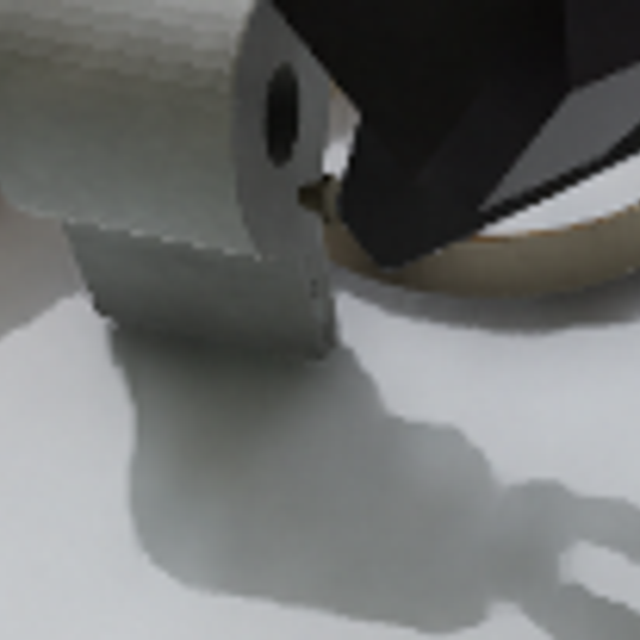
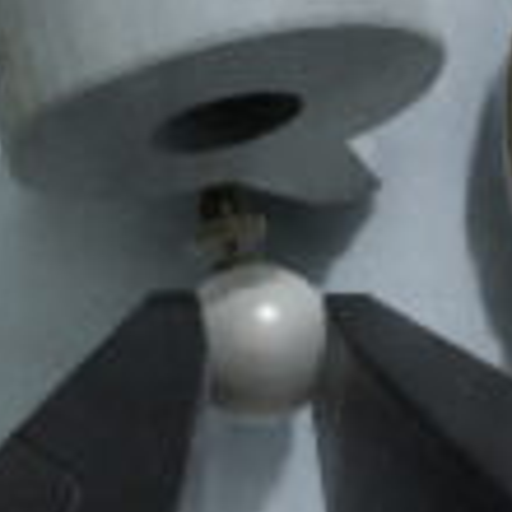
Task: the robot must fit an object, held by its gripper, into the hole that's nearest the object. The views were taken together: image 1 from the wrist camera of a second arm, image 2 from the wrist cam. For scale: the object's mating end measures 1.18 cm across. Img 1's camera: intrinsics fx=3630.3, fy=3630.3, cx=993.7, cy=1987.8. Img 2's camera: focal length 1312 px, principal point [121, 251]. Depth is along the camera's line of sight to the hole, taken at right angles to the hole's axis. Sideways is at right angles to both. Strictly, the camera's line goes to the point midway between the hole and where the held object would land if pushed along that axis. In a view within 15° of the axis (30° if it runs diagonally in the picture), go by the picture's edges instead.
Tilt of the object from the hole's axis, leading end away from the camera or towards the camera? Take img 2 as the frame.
Away

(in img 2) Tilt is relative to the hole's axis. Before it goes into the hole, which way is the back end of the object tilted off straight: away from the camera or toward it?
The back end is tilted 4.2° toward the camera.

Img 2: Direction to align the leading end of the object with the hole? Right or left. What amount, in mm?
2 mm right

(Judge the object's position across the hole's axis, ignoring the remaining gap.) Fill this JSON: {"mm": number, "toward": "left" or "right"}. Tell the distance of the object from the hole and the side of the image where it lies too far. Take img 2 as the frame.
{"mm": 2, "toward": "left"}

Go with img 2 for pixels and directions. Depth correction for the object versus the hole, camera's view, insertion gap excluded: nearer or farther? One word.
nearer

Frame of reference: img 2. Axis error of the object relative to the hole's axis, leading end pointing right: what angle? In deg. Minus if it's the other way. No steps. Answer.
-1.4
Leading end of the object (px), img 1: [299, 196]
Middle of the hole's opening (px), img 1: [282, 115]
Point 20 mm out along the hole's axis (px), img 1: [424, 142]
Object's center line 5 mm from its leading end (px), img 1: [334, 199]
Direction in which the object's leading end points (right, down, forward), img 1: [-0.97, -0.17, 0.15]
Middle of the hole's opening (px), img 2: [225, 124]
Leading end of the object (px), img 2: [214, 188]
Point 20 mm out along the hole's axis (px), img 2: [287, 369]
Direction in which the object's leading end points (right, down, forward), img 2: [-0.23, -0.93, 0.30]
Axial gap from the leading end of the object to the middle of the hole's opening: 2 mm
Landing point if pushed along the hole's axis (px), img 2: [208, 162]
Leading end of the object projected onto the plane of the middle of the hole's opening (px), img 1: [283, 193]
